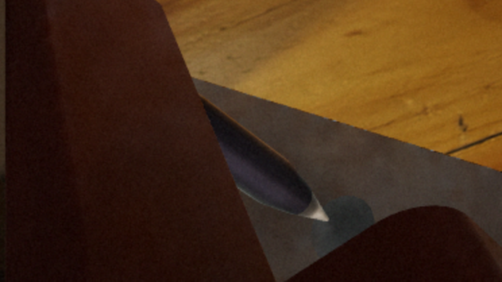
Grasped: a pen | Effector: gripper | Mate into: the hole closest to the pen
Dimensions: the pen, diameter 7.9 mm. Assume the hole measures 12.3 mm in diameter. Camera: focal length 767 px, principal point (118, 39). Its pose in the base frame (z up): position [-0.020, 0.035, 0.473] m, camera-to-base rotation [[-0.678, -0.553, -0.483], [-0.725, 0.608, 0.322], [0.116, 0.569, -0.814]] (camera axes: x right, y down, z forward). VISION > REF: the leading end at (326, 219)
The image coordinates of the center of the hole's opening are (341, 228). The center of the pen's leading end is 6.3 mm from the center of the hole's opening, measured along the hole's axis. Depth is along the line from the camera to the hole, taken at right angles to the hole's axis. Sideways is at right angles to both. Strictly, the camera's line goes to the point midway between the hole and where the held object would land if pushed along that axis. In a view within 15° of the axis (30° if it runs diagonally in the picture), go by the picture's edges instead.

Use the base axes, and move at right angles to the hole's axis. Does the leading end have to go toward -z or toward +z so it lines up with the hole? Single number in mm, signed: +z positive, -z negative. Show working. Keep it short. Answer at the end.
Move toward the bottom of the picture ≈ -0.4 mm, along [0.00, 0.93, 0.38]
Move further from the camera ≈ 1.8 mm, along [0.00, 0.38, -0.93]
z: -0.4 × 0.38 + 1.8 × -0.93 = -1.8 mm
So: -1.8

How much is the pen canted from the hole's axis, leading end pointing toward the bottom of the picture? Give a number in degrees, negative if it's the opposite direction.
-2

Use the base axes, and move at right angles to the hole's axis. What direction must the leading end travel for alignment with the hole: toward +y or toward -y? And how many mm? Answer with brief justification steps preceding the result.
Move toward the bottom of the picture ≈ -0.4 mm, along [0.00, 0.93, 0.38]
Move further from the camera ≈ 1.8 mm, along [0.00, 0.38, -0.93]
y: -0.4 × 0.93 + 1.8 × 0.38 = 0.3 mm
So: 0.3 mm +y

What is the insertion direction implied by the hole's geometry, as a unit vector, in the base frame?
[-1.00, 0.00, 0.00]

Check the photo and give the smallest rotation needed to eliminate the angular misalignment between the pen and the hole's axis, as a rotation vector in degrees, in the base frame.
[0, 4, -1]

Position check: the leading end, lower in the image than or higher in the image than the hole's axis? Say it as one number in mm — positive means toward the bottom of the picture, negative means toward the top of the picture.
0.4

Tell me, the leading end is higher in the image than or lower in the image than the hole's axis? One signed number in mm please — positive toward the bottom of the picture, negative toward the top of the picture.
0.4

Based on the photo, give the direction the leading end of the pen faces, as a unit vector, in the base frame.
[-1.00, -0.01, -0.07]

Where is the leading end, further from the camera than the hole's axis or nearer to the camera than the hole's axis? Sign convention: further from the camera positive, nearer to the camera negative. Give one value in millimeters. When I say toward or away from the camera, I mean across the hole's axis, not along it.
-1.8

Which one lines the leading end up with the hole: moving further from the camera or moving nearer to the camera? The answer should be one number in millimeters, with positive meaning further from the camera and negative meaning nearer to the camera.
1.8

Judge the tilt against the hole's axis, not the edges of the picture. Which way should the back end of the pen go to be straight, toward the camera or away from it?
Away from the camera, by 4°.

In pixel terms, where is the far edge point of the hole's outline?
(319, 210)

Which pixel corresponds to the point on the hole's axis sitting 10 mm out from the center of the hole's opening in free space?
(309, 202)

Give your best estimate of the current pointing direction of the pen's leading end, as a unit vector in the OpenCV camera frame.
[0.68, 0.50, 0.54]

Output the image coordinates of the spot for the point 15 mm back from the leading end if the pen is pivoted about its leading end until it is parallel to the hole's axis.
(274, 177)

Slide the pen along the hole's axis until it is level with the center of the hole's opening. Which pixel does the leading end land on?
(346, 235)
